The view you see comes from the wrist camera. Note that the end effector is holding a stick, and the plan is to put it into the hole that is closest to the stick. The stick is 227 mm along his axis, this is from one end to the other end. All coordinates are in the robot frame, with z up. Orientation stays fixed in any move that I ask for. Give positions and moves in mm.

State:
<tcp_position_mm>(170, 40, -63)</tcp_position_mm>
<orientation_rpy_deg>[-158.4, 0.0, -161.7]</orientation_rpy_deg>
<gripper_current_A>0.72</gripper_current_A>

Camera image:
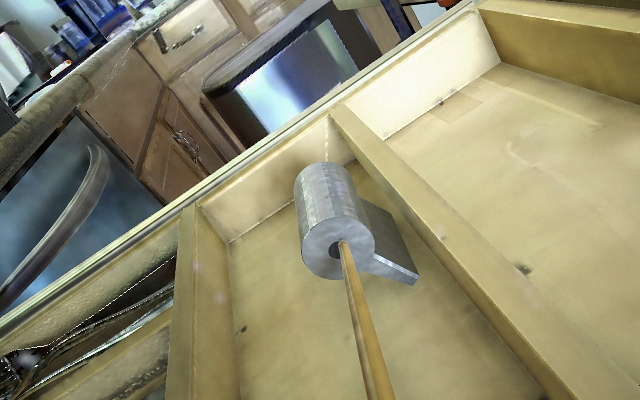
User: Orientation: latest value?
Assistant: [-158.4, 0.0, -161.7]
